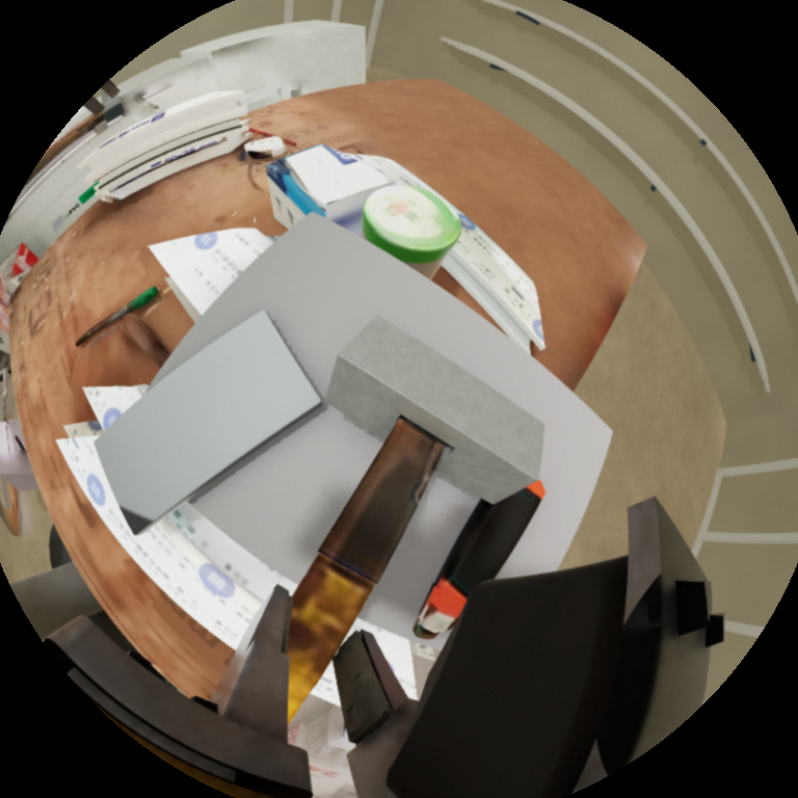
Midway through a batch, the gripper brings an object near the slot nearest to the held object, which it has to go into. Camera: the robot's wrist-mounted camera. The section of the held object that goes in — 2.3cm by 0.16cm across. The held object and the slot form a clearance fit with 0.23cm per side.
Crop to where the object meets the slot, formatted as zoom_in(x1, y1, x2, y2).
zoom_in(290, 360, 530, 600)
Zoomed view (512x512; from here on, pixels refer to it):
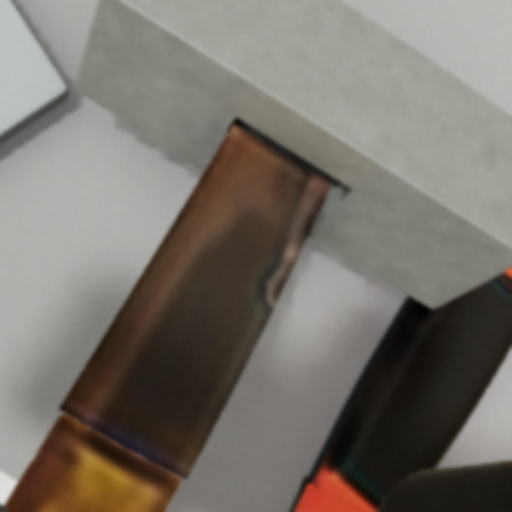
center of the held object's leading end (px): (282, 155)
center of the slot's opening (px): (288, 161)
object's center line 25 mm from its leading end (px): (227, 259)
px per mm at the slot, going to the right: 5.0
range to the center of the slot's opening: 12.7 cm
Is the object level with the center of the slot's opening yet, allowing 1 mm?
yes
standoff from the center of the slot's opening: 0.8 mm
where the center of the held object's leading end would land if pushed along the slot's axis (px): (283, 153)
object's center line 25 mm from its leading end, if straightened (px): (231, 255)
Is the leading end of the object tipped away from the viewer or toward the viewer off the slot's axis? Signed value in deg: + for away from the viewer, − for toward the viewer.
-5
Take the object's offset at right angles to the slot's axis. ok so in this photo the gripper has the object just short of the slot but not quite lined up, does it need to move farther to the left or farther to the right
farther to the right
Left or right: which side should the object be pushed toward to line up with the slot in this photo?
right
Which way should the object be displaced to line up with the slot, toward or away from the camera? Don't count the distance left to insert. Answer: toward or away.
away
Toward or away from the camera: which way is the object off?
Toward the camera
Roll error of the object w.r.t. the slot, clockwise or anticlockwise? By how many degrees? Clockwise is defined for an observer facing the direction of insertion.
1° anticlockwise
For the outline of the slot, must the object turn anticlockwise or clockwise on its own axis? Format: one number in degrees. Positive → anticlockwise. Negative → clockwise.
-1
